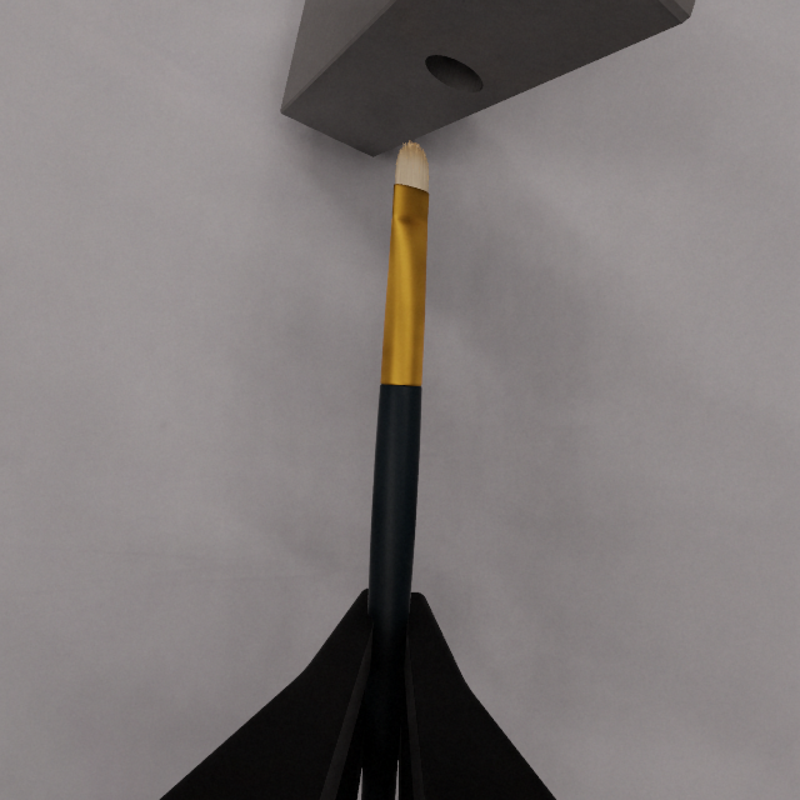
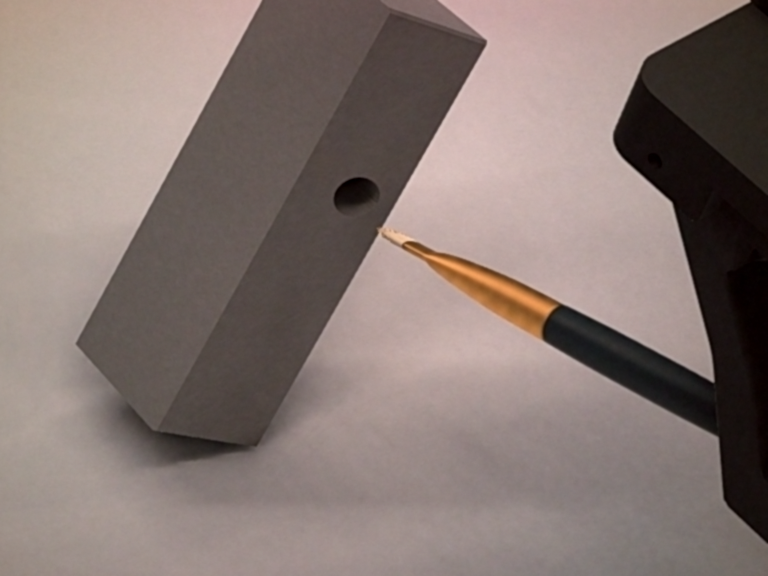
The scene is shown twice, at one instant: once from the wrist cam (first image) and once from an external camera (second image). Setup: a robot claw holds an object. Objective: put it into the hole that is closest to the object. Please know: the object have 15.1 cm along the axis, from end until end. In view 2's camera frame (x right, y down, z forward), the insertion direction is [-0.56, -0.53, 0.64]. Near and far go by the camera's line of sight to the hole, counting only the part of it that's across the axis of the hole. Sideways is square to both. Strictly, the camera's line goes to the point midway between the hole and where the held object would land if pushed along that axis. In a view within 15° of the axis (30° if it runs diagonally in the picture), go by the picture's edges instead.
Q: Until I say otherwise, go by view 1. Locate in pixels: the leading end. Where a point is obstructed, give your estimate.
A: x=414, y=141
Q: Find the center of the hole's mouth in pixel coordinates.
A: x=454, y=74
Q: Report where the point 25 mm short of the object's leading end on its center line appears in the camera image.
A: x=406, y=286
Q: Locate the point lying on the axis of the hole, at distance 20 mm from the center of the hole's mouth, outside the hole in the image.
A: x=423, y=190
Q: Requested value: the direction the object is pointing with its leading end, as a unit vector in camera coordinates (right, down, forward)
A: [0.05, -1.00, -0.05]
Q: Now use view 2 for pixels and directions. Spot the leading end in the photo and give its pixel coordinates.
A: x=380, y=229
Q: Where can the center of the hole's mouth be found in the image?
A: x=356, y=196
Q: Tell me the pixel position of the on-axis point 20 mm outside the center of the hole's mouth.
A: x=417, y=252
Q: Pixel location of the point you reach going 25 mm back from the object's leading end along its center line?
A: x=481, y=284
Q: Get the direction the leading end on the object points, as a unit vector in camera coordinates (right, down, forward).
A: [-0.72, -0.40, 0.56]
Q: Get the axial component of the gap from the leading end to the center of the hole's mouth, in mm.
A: 13.1
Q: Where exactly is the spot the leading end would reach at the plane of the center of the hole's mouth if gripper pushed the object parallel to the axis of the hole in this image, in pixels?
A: x=341, y=193
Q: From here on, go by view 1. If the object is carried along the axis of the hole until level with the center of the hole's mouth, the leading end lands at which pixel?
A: x=435, y=63
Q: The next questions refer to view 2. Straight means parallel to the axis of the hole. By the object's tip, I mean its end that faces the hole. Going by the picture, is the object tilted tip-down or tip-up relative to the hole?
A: tip-down
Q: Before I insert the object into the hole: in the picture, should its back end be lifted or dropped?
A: Dropped
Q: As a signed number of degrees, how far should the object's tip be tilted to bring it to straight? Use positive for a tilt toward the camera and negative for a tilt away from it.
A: -5°
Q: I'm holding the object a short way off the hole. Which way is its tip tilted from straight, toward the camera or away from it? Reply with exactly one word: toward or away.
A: toward
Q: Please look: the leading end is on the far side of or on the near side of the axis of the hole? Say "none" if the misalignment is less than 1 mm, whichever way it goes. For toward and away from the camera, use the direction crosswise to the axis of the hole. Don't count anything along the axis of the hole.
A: Near side
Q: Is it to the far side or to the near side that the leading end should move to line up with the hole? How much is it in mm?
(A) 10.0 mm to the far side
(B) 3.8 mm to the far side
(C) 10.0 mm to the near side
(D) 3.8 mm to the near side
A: B
